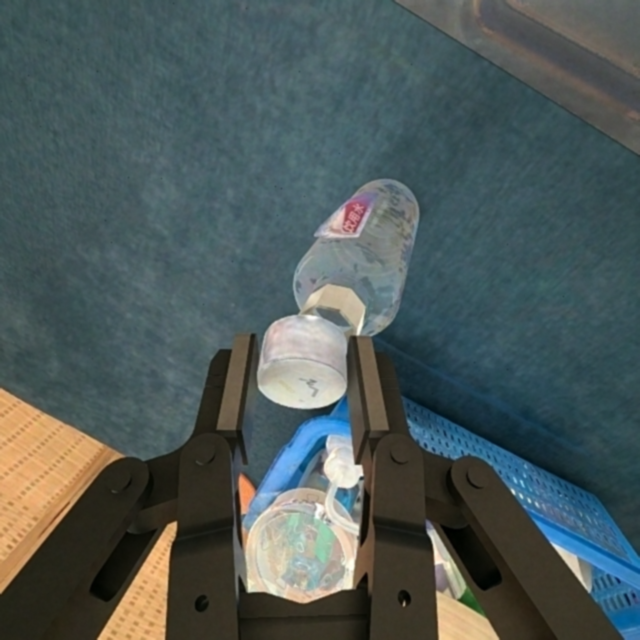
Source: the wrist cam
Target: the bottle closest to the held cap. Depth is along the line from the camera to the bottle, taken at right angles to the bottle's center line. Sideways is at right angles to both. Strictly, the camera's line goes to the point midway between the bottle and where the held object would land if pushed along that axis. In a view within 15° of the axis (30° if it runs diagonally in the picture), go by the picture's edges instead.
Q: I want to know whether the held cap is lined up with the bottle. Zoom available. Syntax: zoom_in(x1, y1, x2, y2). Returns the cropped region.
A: zoom_in(220, 250, 380, 410)
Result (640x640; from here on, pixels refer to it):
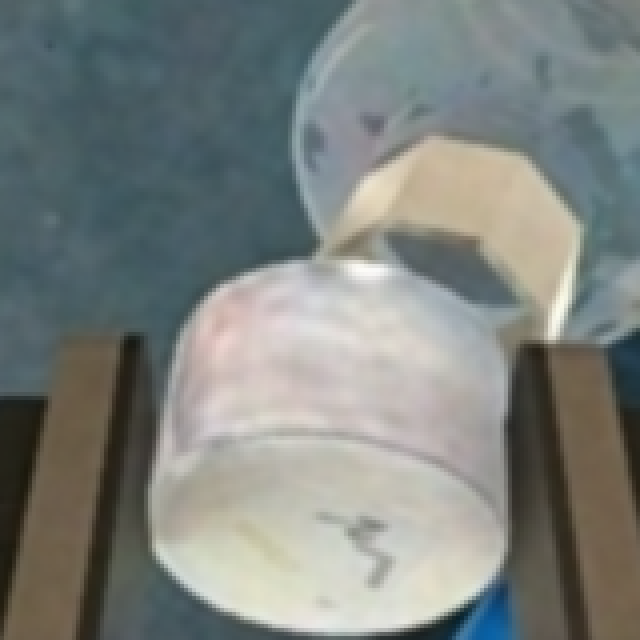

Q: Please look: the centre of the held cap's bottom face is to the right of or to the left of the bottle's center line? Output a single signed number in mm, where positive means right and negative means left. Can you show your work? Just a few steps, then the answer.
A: Leading end at (343, 365), bottle at (422, 329)
Gap along the axis ≈ 9.8 mm
Pushed straight on, it lands at (372, 311)
Its miss has a component of 52.3 px left
Scale that way ≈ 9.47 px/mm
Offset = 52.3 / 9.47 = 5.5 mm
Answer: -5.5

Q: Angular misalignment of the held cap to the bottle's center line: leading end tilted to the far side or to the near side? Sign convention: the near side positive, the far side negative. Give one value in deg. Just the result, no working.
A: 7

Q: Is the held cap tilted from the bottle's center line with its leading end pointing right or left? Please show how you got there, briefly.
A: Leading end at (343, 365)
20 mm back along its center line: (326, 535)
If it were straight, that would be at (272, 496)
The difference has a component of 65.8 px right
At about 11.1 px/mm, that's 65.8 / 11.1 = 5.9 mm
Its back end leans asin(5.9 / 20) = 17° that way, so its leading end points left
Answer: left

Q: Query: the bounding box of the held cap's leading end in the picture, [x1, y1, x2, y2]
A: [180, 251, 507, 462]

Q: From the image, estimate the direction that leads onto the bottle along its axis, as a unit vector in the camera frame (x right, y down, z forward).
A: [0.29, -0.54, 0.79]

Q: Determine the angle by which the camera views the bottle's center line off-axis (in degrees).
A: 39

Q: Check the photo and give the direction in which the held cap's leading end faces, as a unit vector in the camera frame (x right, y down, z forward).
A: [0.05, -0.73, 0.68]
